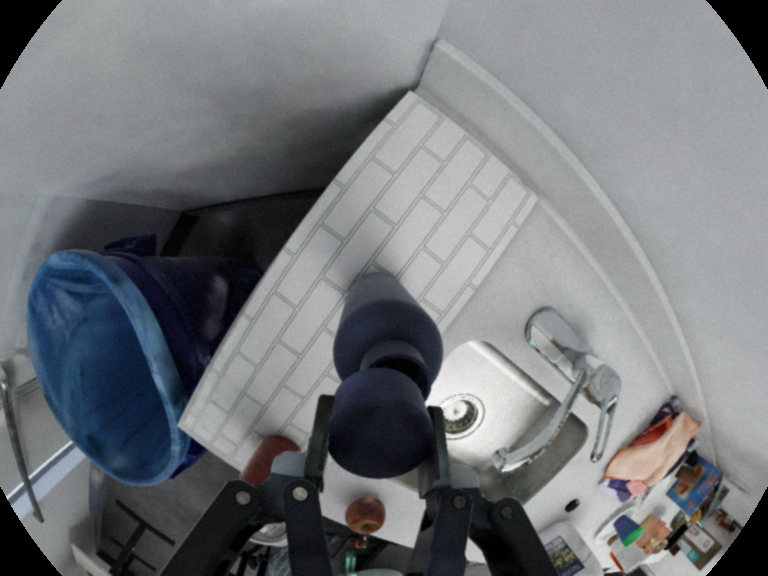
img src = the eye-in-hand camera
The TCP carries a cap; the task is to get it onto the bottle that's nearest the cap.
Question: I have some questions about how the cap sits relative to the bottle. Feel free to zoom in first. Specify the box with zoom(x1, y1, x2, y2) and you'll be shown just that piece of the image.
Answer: zoom(300, 280, 510, 490)
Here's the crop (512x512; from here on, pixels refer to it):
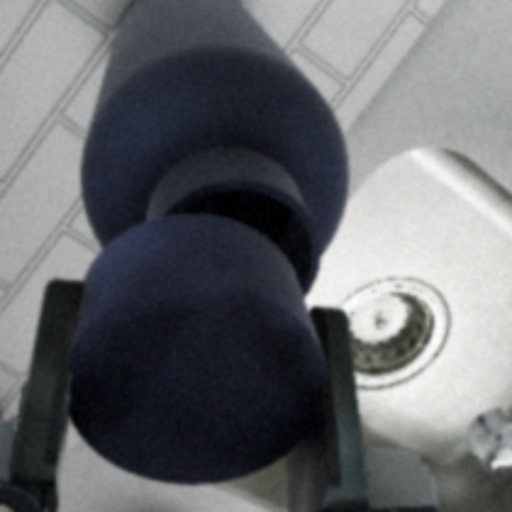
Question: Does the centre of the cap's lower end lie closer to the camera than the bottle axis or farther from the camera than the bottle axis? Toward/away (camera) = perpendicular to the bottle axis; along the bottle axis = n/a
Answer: Farther
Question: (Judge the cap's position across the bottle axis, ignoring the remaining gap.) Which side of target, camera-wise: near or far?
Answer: Far.
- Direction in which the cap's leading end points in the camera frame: [-0.05, -0.17, 0.98]
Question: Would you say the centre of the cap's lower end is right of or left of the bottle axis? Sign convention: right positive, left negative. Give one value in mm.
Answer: -10.3
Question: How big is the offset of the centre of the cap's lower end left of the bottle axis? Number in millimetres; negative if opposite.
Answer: 10.3
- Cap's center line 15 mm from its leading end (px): (193, 355)
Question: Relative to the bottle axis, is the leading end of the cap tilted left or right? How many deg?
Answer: 1 deg right
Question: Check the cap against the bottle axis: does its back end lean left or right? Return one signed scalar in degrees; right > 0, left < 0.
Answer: -1
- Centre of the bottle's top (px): (235, 262)
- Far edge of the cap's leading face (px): (205, 393)
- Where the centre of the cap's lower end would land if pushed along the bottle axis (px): (187, 277)
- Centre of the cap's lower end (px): (190, 310)
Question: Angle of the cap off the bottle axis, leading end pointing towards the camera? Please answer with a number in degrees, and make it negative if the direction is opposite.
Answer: 1
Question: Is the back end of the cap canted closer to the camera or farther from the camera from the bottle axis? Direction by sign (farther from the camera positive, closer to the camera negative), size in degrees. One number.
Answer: 1
